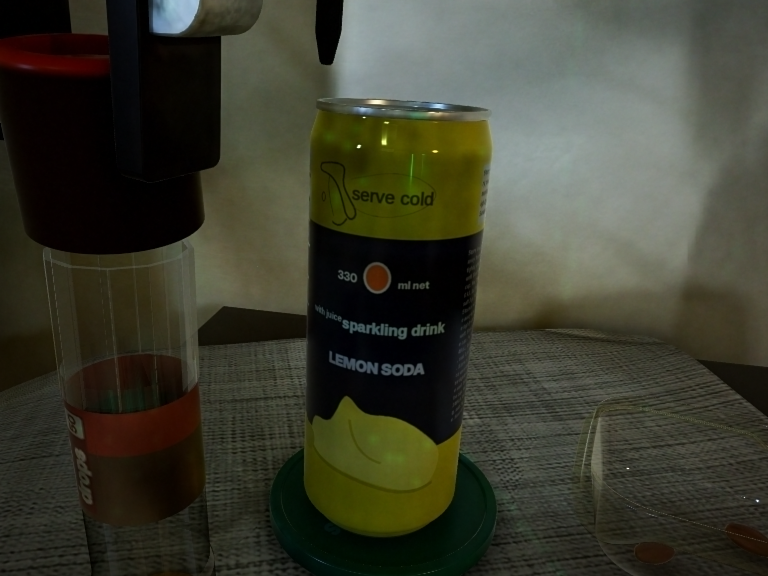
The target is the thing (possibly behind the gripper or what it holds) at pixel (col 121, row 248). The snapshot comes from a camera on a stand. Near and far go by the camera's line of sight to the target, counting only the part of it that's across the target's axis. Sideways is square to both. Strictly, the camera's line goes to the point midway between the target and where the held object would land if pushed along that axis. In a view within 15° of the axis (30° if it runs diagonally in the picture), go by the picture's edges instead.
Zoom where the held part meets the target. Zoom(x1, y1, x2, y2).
zoom(0, 0, 360, 360)
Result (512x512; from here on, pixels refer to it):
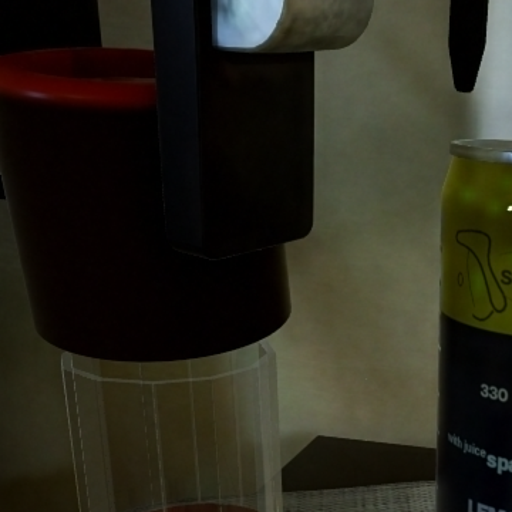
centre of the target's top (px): [172, 353]
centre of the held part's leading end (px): [168, 312]
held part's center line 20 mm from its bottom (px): [154, 190]
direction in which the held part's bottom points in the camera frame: [-0.09, 0.88, 0.47]
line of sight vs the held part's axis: 67.9 degrees
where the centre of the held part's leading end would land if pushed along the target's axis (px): [172, 354]

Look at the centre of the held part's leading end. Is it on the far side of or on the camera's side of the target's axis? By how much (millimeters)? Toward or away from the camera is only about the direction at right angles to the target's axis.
0.3 mm to the camera's side

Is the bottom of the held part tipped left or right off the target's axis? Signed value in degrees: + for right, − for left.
1.8

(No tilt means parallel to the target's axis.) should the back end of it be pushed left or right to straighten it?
right

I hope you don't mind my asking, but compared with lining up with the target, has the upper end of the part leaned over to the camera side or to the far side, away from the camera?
Camera side

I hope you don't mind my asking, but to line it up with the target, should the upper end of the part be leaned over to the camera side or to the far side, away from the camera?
Far side
